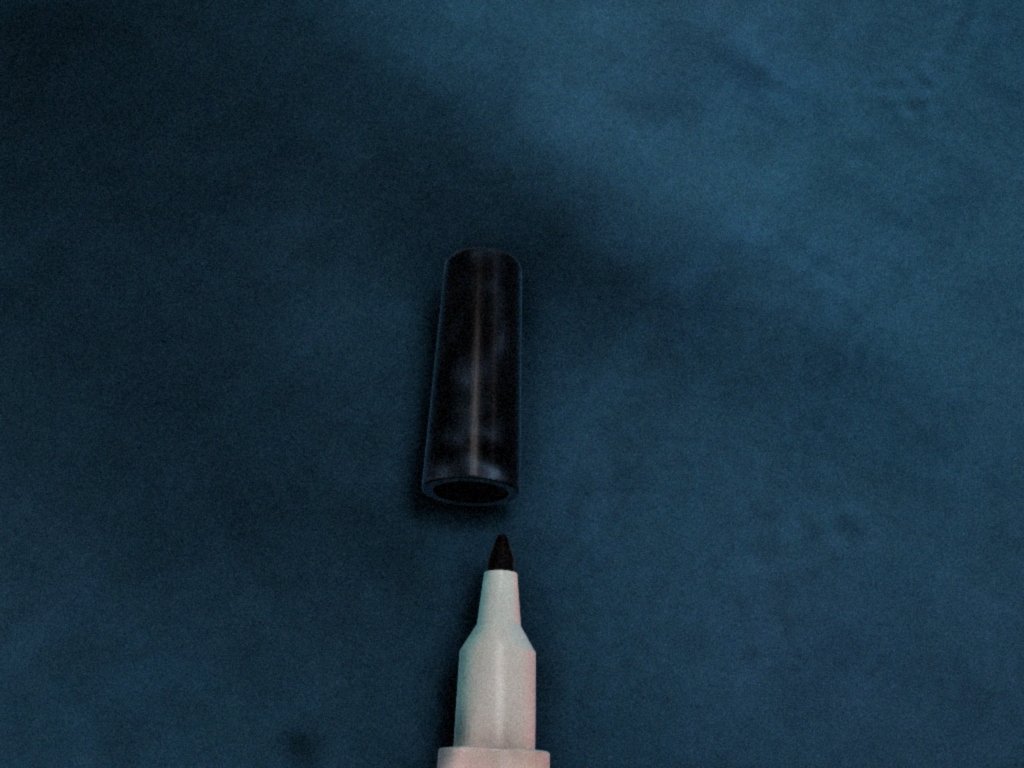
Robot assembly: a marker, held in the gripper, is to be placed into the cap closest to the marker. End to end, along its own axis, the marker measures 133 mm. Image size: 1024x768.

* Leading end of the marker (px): (502, 535)
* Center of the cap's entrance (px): (470, 492)
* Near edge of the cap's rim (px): (470, 481)
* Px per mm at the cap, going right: 6.1
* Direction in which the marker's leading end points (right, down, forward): [0.03, -0.92, 0.39]
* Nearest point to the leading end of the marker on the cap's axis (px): (468, 540)
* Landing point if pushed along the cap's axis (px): (504, 486)
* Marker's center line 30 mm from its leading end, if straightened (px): (493, 735)

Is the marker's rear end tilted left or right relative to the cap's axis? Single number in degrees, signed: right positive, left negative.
0

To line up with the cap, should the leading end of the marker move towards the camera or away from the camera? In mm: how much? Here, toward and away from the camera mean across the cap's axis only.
Away, 4 mm

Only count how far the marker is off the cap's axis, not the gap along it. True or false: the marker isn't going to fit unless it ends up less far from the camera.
False
